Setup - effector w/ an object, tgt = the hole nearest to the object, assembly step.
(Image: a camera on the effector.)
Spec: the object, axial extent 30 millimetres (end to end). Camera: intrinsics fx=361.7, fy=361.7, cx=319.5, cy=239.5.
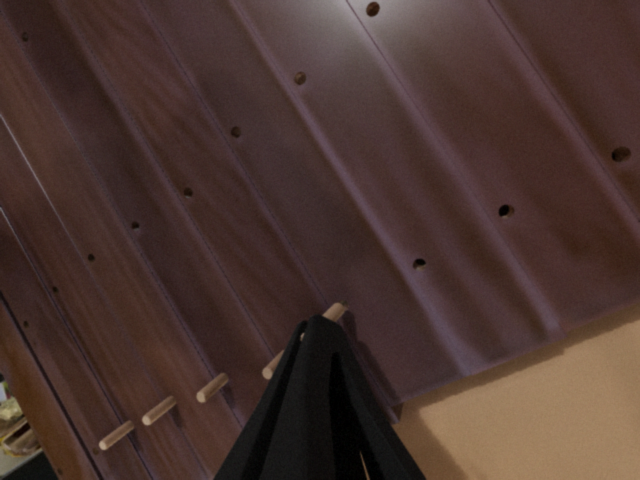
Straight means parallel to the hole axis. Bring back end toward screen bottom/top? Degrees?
Toward screen top, 6.0°

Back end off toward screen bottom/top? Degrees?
Toward screen bottom, 6.0°

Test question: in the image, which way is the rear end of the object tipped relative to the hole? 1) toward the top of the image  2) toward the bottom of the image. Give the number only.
2

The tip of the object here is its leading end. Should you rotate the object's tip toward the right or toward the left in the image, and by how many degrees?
Toward the left, 7.4°

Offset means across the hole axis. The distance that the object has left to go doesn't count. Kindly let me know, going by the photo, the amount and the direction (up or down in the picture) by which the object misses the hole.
Up, 1.5 mm

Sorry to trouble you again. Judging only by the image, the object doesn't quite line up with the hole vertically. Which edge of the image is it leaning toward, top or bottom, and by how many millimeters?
Top, 1.5 mm

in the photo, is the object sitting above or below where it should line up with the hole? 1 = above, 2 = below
1
